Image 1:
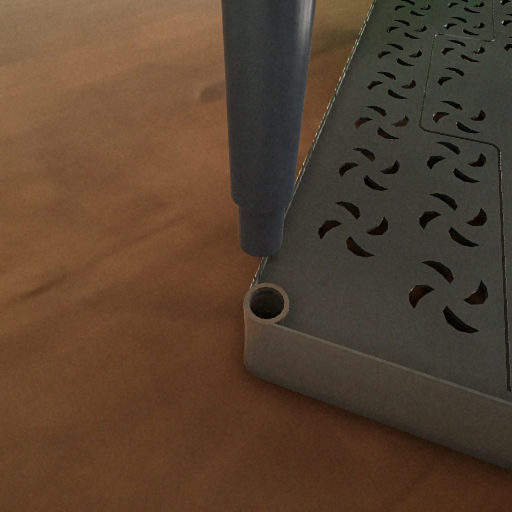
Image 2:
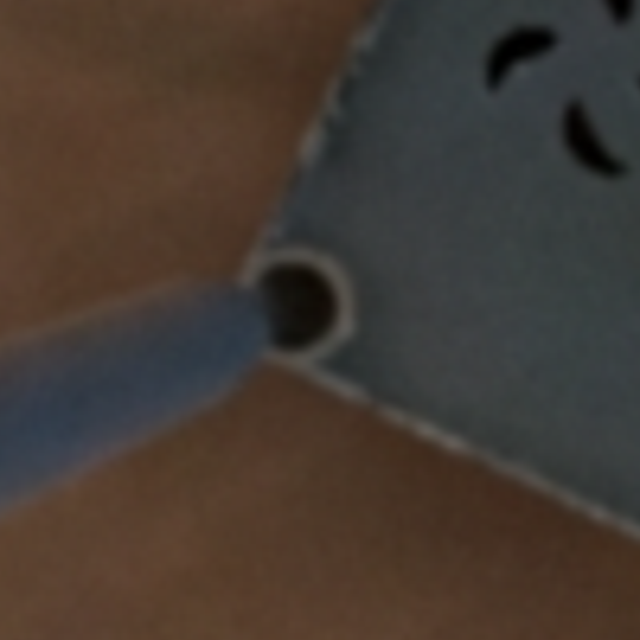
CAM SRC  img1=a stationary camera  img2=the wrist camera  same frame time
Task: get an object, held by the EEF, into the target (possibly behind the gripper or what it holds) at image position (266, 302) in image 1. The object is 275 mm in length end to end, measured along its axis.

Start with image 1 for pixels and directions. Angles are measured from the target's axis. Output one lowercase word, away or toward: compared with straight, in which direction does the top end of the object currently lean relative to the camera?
away
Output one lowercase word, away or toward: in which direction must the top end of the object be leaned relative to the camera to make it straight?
toward
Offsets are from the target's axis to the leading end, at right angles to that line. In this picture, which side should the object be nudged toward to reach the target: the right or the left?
It should be nudged toward the right.
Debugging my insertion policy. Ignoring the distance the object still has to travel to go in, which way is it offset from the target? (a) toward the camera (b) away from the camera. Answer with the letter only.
b
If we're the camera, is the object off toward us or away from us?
away from us
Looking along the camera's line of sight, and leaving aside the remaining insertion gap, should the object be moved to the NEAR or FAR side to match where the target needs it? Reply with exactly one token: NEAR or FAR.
NEAR
